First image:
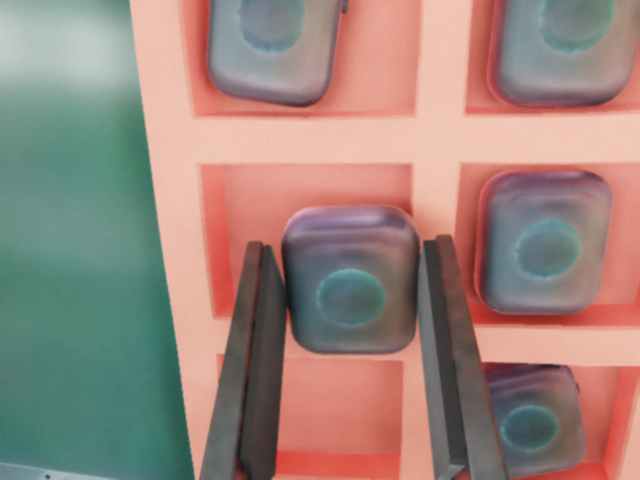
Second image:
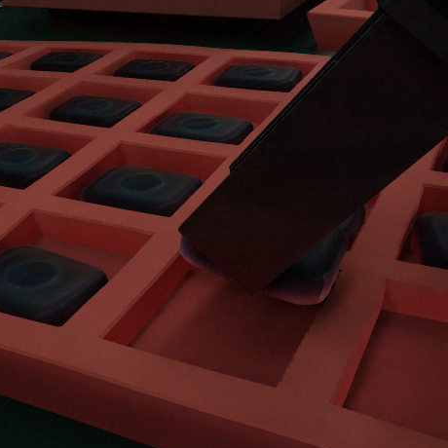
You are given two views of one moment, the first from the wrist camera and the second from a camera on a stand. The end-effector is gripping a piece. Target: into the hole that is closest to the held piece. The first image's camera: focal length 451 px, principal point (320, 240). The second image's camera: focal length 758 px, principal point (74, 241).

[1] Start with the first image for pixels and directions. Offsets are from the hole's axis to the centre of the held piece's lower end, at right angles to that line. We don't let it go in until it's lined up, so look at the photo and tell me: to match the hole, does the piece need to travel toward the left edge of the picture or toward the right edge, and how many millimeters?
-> Toward the left edge, 15.8 mm
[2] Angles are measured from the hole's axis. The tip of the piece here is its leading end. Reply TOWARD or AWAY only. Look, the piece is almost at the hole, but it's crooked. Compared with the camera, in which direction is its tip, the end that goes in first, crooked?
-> TOWARD
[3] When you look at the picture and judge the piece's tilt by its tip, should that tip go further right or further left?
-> The tip should go further right.
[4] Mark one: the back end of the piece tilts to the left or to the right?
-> right
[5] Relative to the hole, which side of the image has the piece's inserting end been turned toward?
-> Left
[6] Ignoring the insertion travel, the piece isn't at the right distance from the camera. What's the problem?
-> It's too far from the camera.
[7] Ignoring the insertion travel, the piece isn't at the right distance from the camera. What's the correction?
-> Bring it closer to the camera.
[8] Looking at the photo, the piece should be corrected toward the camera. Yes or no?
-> Yes
